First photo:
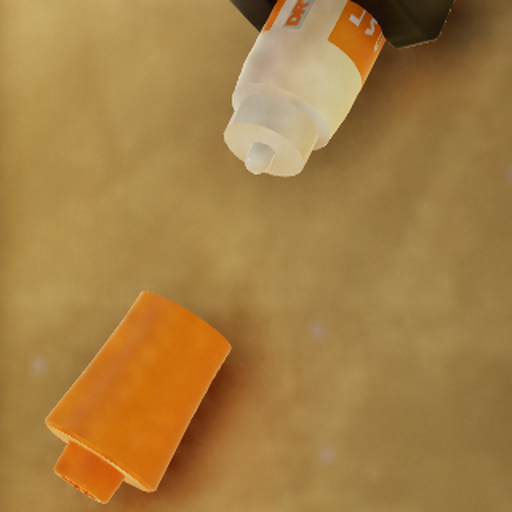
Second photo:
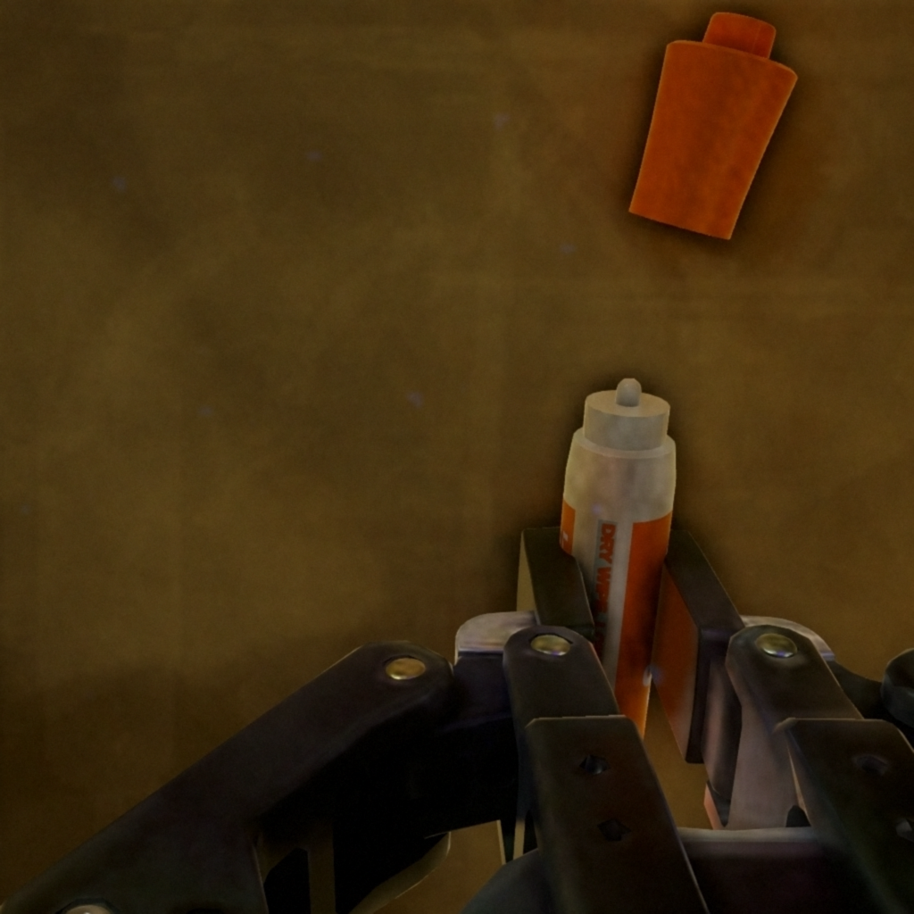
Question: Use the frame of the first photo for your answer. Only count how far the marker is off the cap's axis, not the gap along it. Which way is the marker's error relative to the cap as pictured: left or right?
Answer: Left
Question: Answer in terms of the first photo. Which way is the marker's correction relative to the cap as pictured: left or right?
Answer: Right
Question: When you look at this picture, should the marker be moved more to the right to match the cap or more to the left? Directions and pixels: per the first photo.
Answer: right
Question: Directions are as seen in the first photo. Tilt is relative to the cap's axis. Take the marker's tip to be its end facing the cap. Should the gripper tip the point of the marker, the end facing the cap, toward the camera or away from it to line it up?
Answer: Away from it
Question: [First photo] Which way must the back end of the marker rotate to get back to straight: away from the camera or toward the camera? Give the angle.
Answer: Toward the camera, 12°
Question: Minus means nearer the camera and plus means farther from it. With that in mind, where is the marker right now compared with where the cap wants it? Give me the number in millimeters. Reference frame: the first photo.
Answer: -4.2 mm
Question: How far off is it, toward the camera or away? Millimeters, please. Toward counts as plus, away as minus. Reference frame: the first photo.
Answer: +4.2 mm
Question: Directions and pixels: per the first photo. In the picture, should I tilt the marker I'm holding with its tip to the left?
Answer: Yes
